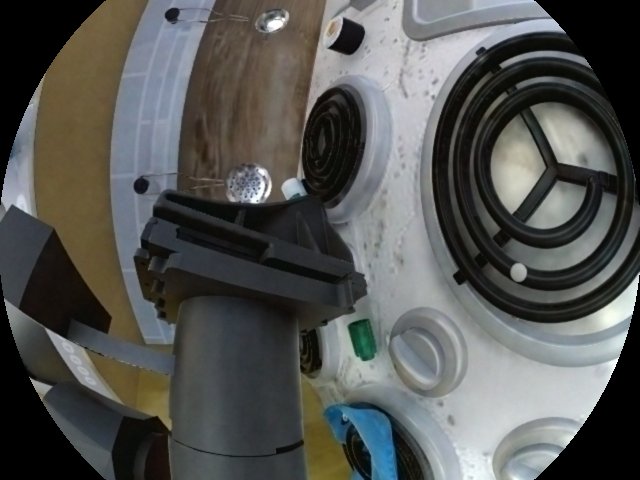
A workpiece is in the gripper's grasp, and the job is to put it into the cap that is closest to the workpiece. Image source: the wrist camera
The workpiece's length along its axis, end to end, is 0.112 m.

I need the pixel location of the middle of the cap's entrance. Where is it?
(358,322)

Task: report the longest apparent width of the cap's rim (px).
21

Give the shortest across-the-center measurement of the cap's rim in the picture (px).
4

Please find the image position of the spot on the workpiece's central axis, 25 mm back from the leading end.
(337,279)

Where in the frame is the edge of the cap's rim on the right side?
(369,319)

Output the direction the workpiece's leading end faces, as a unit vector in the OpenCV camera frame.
[0.41, 0.84, -0.36]

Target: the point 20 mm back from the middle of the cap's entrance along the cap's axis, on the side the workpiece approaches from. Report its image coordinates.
(351,294)

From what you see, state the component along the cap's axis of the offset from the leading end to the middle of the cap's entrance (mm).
7.8

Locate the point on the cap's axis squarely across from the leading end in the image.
(356,311)

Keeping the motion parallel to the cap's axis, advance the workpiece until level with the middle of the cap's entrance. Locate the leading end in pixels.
(356,323)

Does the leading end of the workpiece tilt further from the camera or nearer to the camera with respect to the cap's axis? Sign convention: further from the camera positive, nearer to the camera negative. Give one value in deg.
-8

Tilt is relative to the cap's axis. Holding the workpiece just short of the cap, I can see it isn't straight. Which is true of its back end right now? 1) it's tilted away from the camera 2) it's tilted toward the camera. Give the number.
1

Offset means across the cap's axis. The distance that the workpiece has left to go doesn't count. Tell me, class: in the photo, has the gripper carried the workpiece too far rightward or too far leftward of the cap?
It has carried it too far leftward.

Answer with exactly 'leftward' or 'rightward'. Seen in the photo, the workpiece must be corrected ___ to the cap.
rightward

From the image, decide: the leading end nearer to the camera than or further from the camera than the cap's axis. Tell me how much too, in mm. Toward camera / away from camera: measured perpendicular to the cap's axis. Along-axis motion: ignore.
Unclear from this view: somewhere between 12.0 mm nearer and 4.0 mm further. I'd look again from closer, or from another side.

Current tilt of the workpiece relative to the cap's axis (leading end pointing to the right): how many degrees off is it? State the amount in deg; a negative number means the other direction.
12
